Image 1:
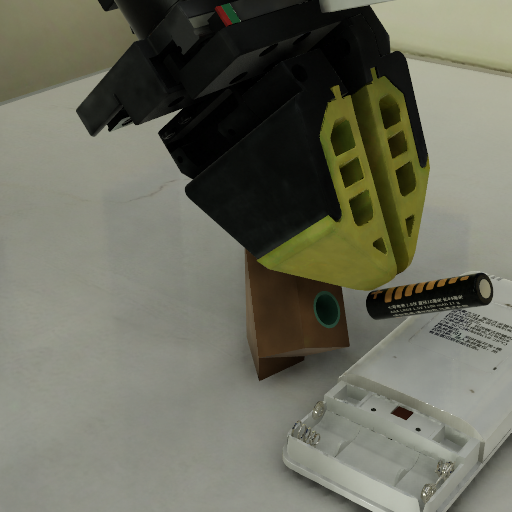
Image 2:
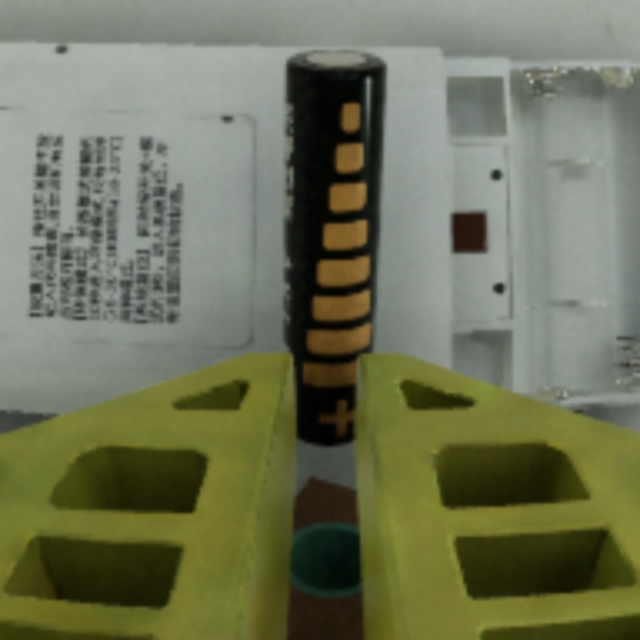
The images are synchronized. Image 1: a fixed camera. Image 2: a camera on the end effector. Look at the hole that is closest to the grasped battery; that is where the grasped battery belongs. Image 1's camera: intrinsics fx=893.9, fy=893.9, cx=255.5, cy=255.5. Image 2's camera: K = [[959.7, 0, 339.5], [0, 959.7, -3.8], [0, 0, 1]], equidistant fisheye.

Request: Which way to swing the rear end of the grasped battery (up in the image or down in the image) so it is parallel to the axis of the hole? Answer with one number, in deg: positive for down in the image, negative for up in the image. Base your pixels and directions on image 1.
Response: -4
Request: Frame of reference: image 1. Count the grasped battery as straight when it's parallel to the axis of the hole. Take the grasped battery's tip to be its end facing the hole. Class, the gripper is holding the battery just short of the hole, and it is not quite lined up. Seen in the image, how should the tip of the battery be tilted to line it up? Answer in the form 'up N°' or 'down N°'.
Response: down 4°
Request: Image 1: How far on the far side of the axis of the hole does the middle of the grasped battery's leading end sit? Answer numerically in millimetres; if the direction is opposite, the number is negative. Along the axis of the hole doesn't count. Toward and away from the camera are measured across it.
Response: +2
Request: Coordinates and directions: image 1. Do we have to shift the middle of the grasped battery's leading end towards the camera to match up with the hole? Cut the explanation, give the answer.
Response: yes
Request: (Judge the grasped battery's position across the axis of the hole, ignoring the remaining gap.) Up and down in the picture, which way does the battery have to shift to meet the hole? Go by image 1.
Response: Up
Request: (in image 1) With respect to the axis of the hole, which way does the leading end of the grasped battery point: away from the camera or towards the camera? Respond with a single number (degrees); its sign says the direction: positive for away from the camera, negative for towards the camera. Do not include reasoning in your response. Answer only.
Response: 0
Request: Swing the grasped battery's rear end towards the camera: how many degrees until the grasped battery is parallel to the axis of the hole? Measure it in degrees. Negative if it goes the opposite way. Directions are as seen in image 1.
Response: 0
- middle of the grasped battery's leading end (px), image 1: [372, 305]
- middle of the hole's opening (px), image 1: [327, 309]
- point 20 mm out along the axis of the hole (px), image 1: [369, 298]
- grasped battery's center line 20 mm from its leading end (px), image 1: [419, 298]
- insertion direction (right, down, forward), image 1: [-0.65, 0.22, 0.72]
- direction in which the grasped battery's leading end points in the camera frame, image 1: [-0.67, 0.16, 0.72]
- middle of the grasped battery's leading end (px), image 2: [326, 430]
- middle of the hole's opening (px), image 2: [332, 558]
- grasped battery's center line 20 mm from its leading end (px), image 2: [330, 280]
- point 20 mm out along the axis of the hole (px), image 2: [333, 442]
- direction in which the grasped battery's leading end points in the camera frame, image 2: [-0.03, 0.98, 0.17]
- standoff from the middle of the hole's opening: 19 mm
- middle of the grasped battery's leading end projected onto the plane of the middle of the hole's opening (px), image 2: [325, 542]
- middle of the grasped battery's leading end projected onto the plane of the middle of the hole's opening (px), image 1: [331, 315]
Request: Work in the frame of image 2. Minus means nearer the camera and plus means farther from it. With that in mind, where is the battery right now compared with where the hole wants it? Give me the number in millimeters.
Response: +3 mm
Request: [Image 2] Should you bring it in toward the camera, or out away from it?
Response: In toward the camera
